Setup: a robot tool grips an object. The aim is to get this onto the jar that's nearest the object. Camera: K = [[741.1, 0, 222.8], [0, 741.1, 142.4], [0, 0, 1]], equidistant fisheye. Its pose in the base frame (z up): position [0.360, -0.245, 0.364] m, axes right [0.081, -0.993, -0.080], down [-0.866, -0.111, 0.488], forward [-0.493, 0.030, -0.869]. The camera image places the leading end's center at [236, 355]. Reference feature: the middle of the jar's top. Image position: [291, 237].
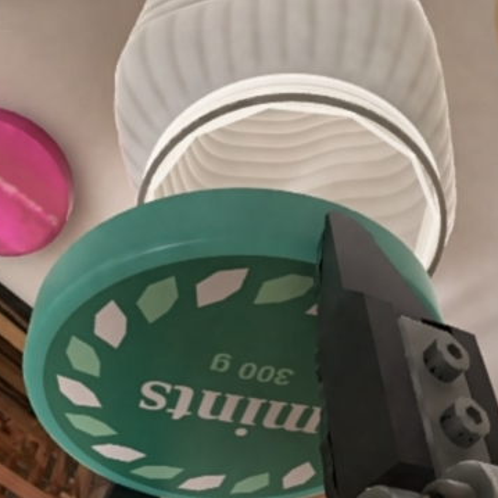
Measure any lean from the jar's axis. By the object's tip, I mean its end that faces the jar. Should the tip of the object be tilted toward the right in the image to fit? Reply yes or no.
yes

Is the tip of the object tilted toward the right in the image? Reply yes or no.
no

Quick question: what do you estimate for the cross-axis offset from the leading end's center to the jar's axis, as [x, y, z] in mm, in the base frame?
[-4.1, -11.8, 0.0]

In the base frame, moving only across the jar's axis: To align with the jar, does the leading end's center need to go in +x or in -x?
-x

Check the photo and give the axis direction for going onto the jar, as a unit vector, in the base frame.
[0.00, 0.00, -1.00]

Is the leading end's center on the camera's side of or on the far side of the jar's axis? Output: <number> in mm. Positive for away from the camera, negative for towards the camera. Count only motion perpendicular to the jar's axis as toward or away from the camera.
-5.0

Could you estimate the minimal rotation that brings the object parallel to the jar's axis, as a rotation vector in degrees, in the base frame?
[-5, 2, 0]

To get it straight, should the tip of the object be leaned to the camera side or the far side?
Lean it 3° to the far side.

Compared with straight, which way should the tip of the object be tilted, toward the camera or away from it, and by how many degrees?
Away from the camera, 3°
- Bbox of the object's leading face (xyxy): [32, 188, 440, 466]
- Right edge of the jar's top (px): [446, 243]
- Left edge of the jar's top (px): [133, 229]
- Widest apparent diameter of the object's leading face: 409 px
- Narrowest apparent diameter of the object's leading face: 278 px
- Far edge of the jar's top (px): [282, 350]
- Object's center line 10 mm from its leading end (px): [237, 391]
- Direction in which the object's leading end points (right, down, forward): [0.00, -0.53, 0.85]
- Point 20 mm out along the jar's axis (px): [290, 285]
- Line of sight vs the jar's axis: 37°
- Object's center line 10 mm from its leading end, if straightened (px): [233, 389]
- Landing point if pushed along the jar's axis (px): [249, 220]
